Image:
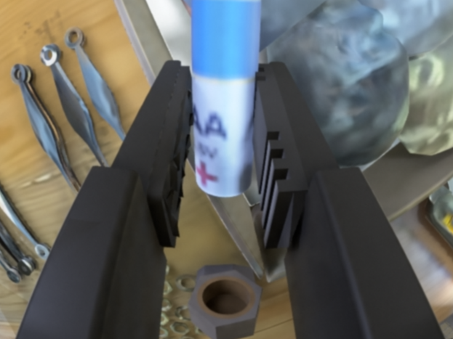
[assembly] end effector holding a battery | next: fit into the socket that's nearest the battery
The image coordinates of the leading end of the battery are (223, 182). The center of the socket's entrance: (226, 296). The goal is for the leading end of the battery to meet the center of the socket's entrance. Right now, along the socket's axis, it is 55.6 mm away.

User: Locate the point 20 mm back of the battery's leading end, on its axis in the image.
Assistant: (224, 117)
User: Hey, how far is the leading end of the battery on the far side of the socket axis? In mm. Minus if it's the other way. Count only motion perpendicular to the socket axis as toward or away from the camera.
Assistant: 2.3
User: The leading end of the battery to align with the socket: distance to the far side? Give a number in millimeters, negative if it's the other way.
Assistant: -2.3
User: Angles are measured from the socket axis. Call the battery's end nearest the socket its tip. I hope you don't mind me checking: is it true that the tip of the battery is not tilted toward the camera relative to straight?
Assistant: Yes
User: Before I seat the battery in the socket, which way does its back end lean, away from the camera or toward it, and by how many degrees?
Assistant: Toward the camera, by 3 degrees.
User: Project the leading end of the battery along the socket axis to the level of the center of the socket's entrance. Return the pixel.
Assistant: (225, 291)
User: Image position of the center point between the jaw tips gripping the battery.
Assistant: (224, 91)
